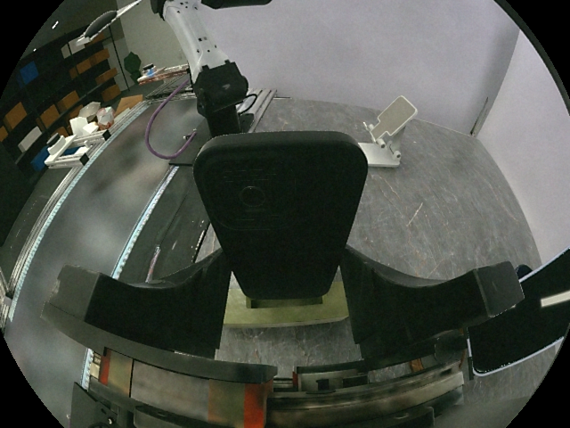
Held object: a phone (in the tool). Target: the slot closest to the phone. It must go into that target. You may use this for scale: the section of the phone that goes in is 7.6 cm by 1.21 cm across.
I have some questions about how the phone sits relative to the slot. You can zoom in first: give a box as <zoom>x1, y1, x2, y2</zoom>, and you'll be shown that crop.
<zoom>200, 100, 450, 350</zoom>
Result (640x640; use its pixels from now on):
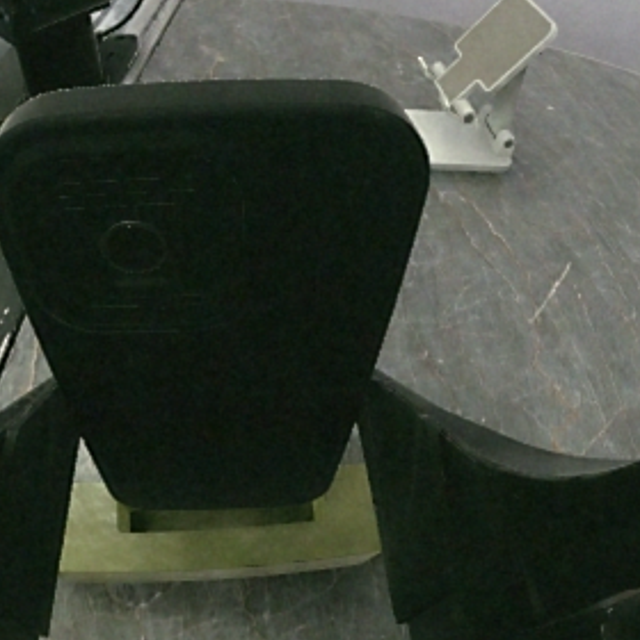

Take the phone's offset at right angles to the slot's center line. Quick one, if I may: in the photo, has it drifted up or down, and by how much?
Up, 2.8 mm

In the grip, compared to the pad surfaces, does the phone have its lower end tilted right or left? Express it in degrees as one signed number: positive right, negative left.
0.9

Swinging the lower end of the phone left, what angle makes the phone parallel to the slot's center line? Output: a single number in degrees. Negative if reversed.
0.4

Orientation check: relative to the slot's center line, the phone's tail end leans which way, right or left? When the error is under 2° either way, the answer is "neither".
neither

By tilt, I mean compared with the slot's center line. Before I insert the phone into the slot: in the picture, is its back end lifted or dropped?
Lifted

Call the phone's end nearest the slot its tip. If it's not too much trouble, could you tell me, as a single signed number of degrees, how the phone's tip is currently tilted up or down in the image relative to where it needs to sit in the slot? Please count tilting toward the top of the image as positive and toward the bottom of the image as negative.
-7.5°

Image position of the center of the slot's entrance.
[221, 508]

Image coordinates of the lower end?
[220, 495]

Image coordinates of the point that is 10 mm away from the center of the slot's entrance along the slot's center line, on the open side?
[221, 502]

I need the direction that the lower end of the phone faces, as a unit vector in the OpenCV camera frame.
[0.03, 0.69, 0.72]

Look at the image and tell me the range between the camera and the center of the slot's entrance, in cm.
21.1 cm

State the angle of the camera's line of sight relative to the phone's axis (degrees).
22.1°

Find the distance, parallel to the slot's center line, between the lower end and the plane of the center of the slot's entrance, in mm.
Unclear when looking along the axis: roughly 0 to 21 mm. A side view would settle it.

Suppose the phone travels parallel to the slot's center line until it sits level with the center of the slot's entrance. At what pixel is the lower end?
[220, 502]
